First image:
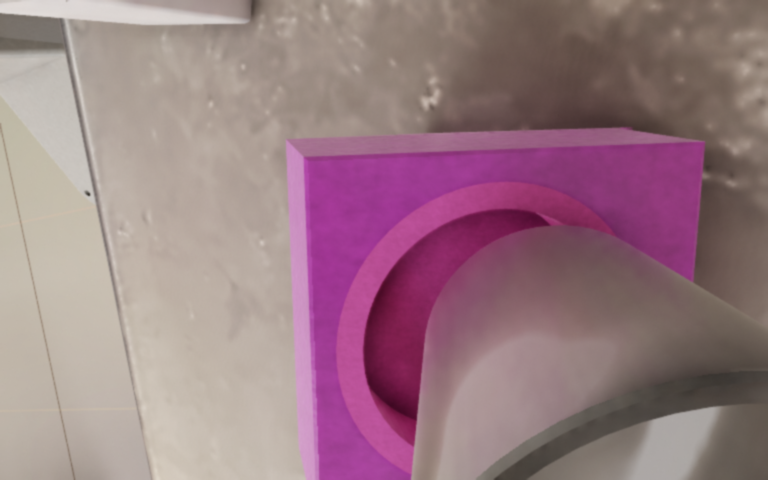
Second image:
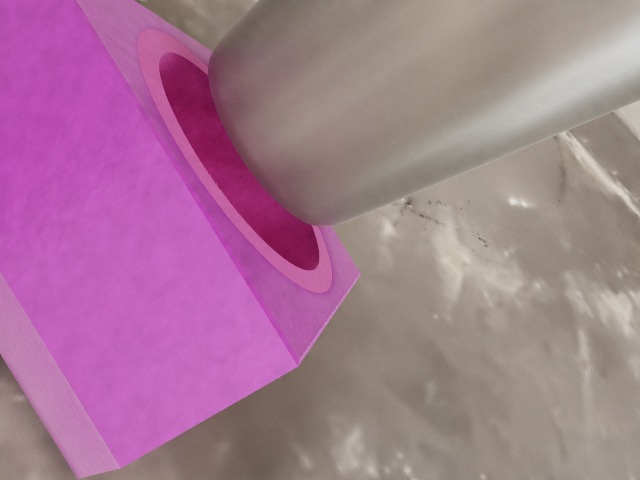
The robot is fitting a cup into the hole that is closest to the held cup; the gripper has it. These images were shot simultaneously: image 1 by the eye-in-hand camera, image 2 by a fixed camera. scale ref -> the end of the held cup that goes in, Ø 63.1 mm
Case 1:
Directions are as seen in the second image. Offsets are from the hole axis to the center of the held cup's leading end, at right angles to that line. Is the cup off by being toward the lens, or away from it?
Away from the lens, 10.2 mm.
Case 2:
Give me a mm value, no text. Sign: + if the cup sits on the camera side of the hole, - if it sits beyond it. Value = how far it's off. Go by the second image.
-10.2
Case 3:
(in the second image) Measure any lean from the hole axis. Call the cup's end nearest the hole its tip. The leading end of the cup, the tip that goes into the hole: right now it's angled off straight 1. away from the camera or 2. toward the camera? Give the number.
1
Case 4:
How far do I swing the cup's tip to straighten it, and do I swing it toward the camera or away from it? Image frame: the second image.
13°, toward the camera
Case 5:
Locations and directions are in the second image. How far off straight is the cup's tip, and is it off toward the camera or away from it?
13°, away from the camera
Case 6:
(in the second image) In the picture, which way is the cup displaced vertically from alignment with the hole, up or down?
Up
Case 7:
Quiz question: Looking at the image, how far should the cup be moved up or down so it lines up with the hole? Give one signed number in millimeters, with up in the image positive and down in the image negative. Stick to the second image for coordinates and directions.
-0.8 mm
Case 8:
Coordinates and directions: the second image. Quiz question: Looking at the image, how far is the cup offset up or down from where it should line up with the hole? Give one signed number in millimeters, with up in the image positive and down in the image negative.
+0.8 mm
